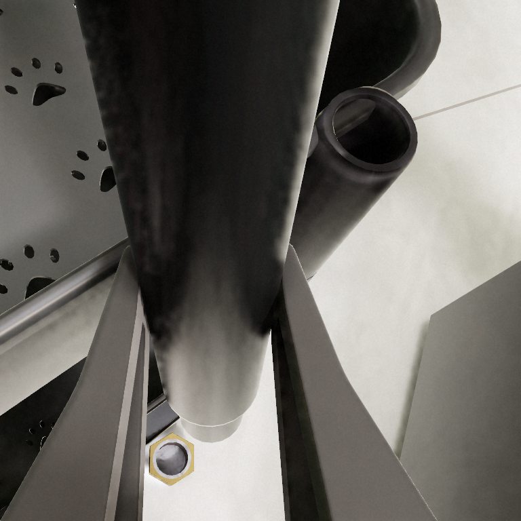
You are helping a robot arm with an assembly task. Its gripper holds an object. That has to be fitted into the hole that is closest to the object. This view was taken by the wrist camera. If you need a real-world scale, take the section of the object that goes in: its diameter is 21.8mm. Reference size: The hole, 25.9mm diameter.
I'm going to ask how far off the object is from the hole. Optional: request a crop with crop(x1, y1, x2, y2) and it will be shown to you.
crop(60, 280, 290, 510)
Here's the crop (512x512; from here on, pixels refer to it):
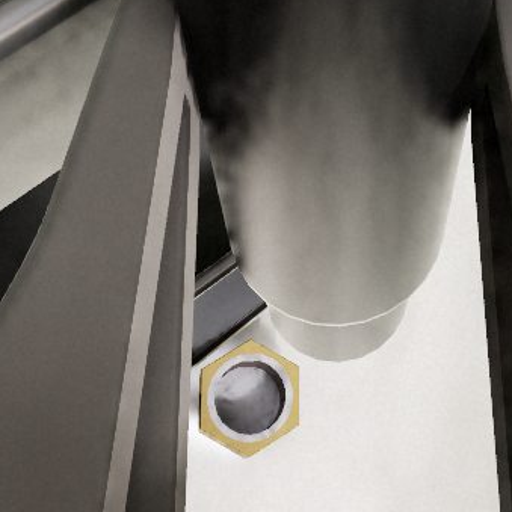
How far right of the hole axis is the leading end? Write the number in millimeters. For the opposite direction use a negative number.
-1.9
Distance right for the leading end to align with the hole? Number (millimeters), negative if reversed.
1.9
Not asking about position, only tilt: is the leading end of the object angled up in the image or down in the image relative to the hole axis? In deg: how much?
Down, 9°
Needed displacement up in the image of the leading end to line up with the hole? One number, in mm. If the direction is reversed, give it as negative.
-0.1
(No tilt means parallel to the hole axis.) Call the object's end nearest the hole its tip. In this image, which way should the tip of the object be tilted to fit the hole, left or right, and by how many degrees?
Left, 7 degrees
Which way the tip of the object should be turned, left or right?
It should be turned to the left.
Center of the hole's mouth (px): (250, 397)
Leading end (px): (337, 292)
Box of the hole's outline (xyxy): [214, 361, 285, 434]
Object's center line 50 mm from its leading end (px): (336, 173)
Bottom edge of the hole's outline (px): (248, 434)
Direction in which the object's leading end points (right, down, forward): [-0.07, 0.50, 0.86]
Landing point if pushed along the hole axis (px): (245, 396)
